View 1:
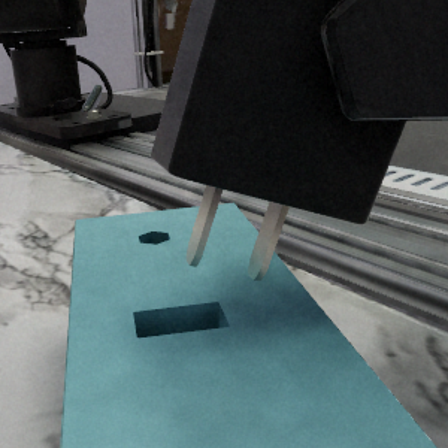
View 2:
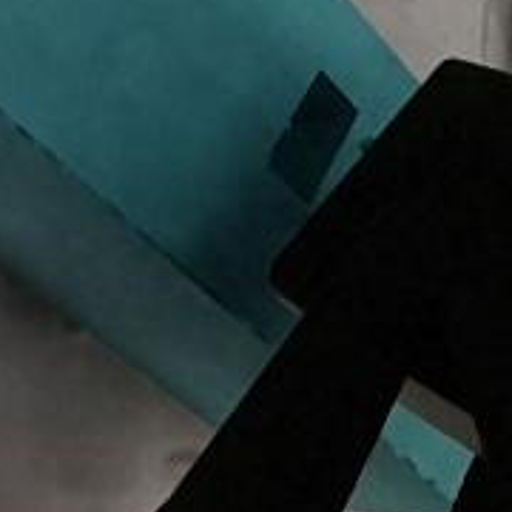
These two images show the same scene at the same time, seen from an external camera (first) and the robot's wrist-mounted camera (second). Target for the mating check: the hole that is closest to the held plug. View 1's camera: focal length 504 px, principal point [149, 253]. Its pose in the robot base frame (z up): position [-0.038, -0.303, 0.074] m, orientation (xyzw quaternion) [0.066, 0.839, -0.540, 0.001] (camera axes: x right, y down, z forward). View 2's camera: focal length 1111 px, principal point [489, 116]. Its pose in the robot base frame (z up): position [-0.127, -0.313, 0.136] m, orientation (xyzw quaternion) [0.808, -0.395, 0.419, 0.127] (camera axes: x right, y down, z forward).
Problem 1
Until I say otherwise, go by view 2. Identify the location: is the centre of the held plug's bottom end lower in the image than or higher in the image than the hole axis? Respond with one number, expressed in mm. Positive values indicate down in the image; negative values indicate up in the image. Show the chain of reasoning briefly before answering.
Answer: Leading end at [336, 187], hole at [314, 135]
Gap along the axis ≈ 8.3 mm
Pushed straight in, it lands at [293, 192]
Its miss has a component of 53.3 px down in the image
Scale that way ≈ 7.34 px/mm
Offset = 53.3 / 7.34 = 7.3 mm
Answer: 7.3
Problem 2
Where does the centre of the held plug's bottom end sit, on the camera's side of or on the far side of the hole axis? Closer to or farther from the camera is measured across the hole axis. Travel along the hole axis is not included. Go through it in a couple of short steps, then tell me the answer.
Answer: View 2: leading end at [336, 187], hole at [314, 135]
View 1: leading end at [222, 271], hole at [179, 319]
Let g be the gap along the axis, d the offset away from view 2's camera, and s the offset downward in view 2
s ≈ 7.3 mm
In view 2 it looks 1.7 mm out along the axis: 0.68 g + 0.73 d - 0.03 s = 1.7
In view 1 it looks 8.5 mm across the axis (right is positive): -0.8 d + 0.6 s = 8.5
Solving: g = 8.4 mm, d = -5.1 mm
Answer: Camera's side
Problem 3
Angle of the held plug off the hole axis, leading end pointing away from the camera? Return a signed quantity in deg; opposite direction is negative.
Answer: 10
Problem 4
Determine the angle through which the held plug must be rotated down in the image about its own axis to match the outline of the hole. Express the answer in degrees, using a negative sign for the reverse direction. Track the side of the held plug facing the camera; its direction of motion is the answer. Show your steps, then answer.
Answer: Across its leading end, its midline runs from [301, 229] to [371, 146]
Matched to the hole, that would run from [301, 229] to [371, 147]
So it's rolled about 1° down in the image
Answer: -1
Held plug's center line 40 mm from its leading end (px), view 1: [294, 50]
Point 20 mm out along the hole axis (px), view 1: [174, 221]
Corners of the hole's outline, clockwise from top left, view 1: [132, 312], [218, 301], [230, 326], [137, 338]
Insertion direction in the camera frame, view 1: [0.07, 0.91, 0.42]
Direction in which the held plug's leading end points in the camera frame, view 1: [-0.26, 0.93, 0.26]
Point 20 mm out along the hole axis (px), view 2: [421, 117]
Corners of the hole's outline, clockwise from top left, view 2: [320, 68], [360, 111], [308, 205], [265, 162]
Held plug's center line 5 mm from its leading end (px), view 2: [359, 197]
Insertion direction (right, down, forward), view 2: [-0.78, 0.13, 0.62]
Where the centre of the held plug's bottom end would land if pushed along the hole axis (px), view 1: [223, 309]
